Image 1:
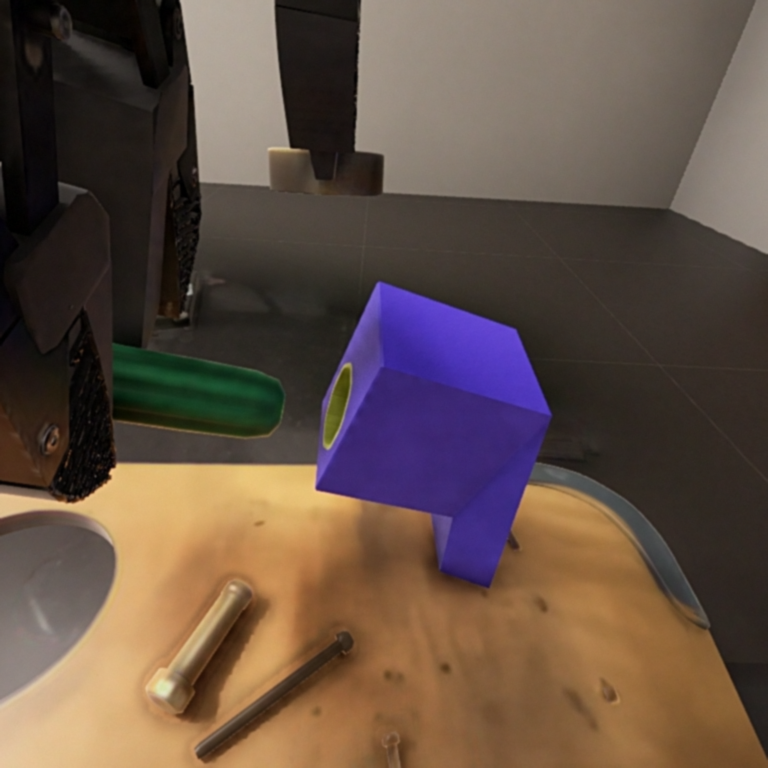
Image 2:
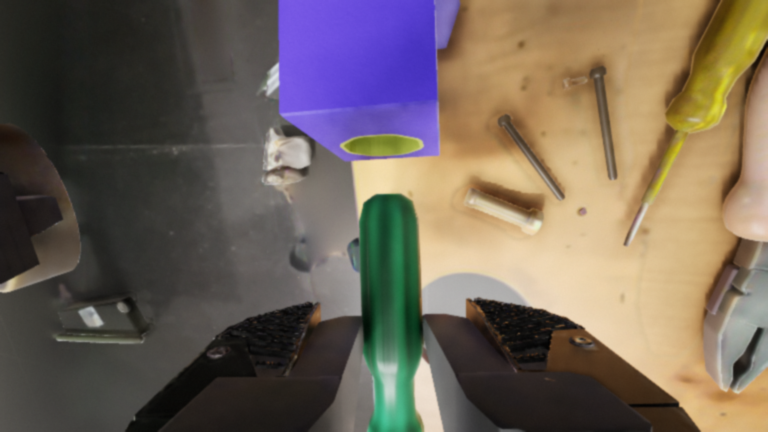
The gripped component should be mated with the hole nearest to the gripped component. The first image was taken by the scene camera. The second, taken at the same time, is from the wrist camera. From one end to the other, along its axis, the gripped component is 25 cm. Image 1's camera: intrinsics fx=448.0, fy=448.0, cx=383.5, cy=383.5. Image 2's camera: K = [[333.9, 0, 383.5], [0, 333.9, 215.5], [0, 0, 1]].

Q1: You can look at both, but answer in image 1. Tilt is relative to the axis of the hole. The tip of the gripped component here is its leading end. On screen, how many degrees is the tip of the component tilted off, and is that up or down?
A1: 4.8°, up
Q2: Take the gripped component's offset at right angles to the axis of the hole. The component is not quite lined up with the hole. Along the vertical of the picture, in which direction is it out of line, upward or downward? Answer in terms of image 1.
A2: Downward
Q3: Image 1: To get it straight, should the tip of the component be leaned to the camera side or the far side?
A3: Lean it 6.0° to the far side.
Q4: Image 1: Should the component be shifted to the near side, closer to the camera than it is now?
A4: Yes
